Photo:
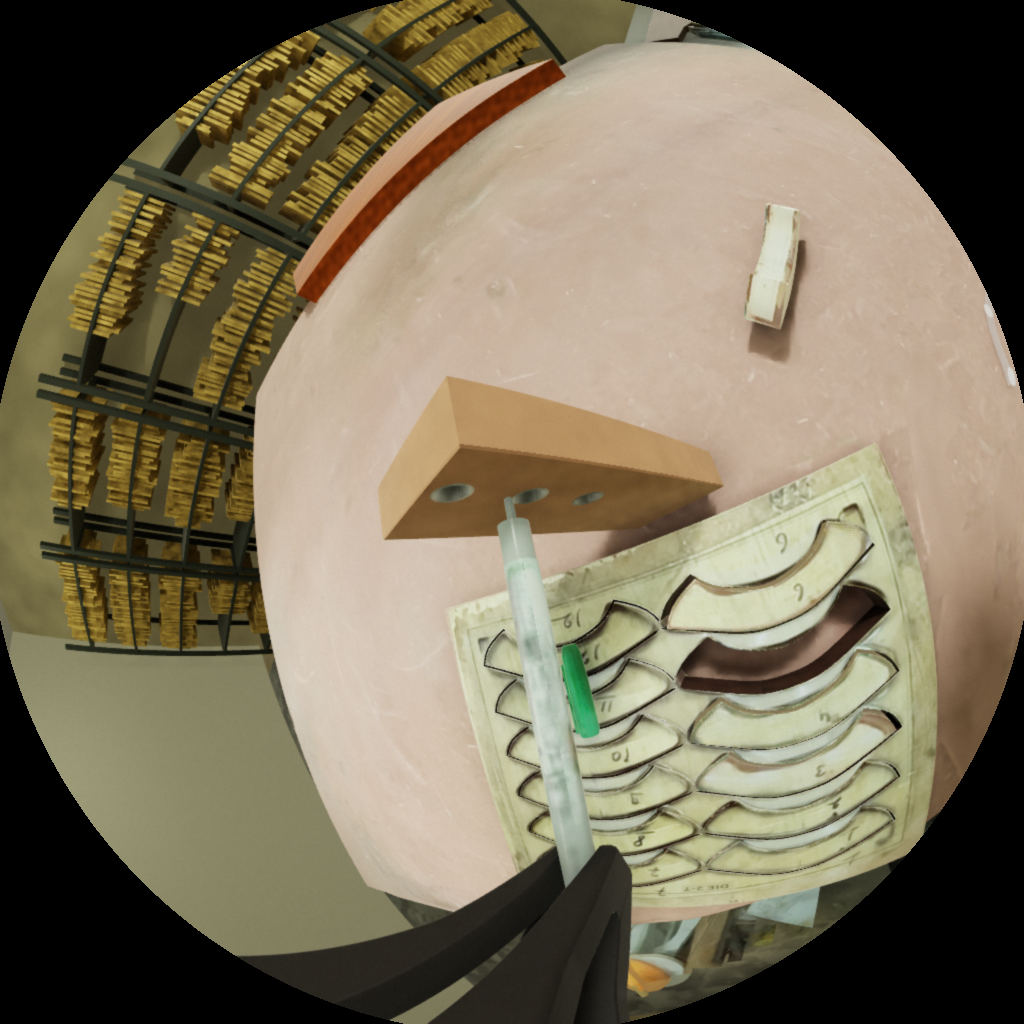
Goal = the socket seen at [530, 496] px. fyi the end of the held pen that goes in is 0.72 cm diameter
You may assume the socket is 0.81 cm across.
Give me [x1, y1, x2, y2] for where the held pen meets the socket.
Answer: [410, 460, 590, 640]
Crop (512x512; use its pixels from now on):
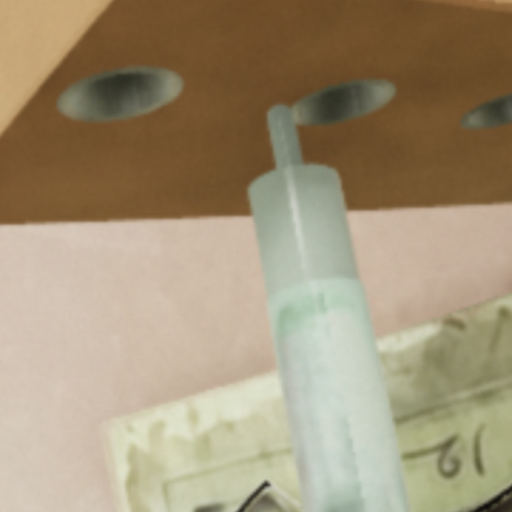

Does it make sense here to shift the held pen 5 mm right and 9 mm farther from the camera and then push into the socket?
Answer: No. Swing the held pen's back end 2.3° right and 7.8° farther from the camera, pivoting on its leading end. Then make that move, and push it straight in.
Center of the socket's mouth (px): [342, 103]
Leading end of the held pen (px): [278, 106]
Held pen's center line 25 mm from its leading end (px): [335, 404]
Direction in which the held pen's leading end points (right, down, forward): [-0.17, -0.88, 0.43]
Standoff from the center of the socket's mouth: 2 mm
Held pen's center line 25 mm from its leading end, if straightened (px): [352, 406]
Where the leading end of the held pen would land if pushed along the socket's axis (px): [273, 84]
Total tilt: 8.1°
